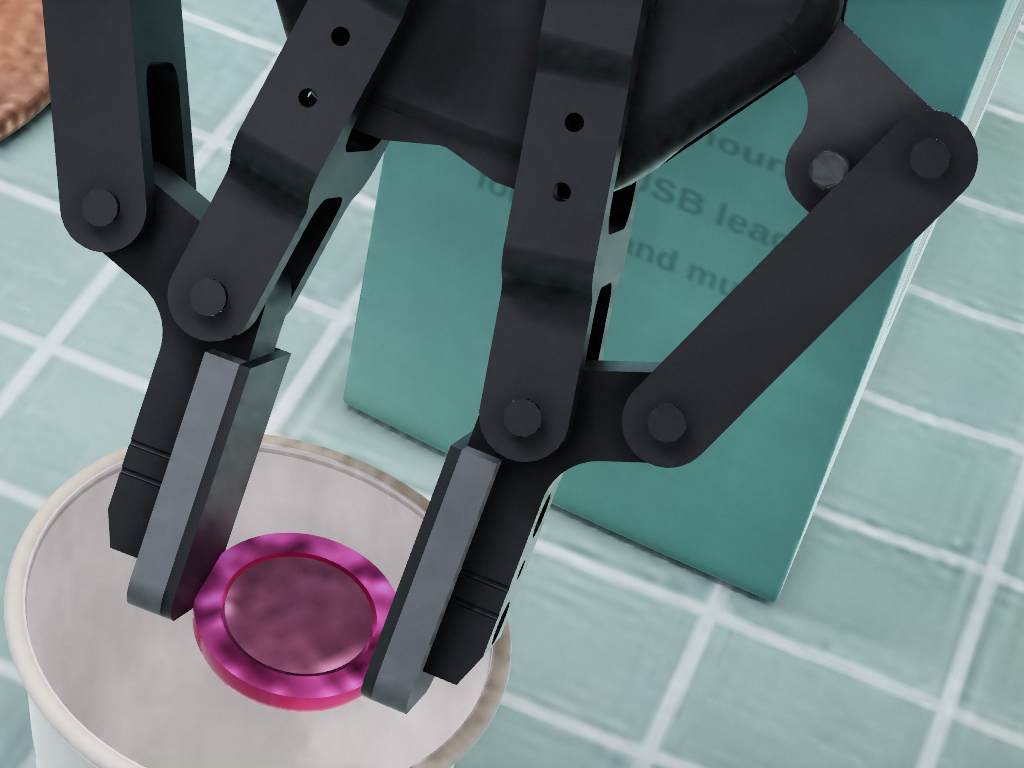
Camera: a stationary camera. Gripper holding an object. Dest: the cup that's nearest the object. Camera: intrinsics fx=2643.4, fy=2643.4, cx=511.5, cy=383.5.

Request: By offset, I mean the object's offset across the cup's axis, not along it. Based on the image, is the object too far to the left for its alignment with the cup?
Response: No

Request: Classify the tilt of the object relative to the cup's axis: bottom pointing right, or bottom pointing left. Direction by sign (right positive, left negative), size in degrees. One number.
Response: -1

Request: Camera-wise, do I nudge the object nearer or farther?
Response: farther

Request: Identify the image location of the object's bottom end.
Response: (294, 639)

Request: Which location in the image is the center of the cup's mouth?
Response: (263, 605)

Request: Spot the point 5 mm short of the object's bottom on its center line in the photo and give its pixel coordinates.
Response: (298, 617)

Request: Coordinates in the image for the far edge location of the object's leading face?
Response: (305, 566)

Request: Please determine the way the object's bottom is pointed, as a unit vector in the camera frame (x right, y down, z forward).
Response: [-0.18, 0.70, 0.69]

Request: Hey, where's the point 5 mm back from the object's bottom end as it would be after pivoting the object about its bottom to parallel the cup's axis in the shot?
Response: (298, 616)

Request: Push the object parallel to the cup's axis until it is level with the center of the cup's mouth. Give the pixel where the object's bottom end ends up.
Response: (292, 648)
